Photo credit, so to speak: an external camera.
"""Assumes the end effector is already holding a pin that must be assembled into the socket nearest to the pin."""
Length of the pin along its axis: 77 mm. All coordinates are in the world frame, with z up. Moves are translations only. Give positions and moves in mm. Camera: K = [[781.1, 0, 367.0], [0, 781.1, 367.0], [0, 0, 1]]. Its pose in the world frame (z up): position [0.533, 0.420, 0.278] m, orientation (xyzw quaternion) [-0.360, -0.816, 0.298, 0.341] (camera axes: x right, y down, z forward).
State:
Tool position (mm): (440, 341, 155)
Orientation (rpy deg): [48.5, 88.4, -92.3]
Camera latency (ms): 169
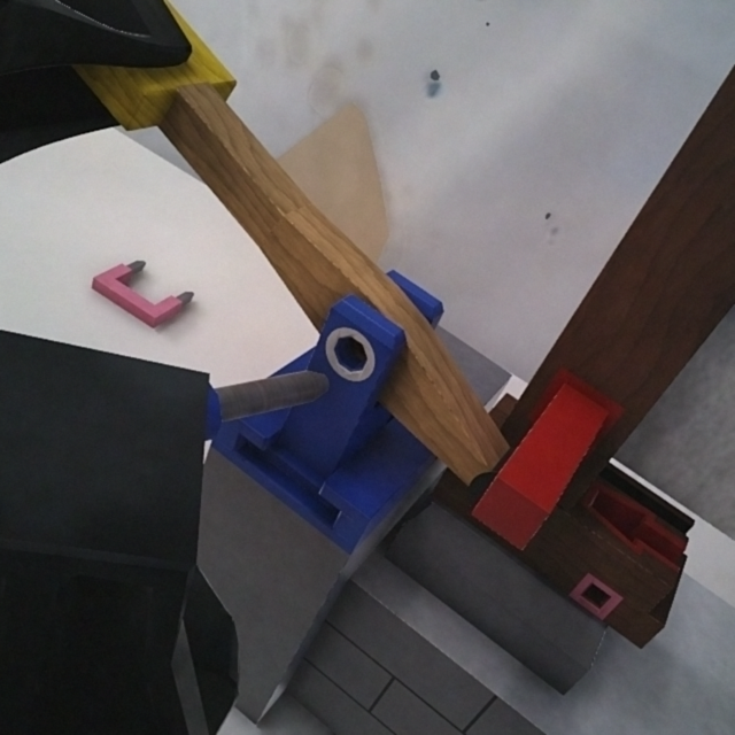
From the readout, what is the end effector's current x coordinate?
440 mm

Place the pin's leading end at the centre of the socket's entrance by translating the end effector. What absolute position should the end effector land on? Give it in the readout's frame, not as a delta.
(430, 341, 160)

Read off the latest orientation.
[48.5, 88.4, -92.3]
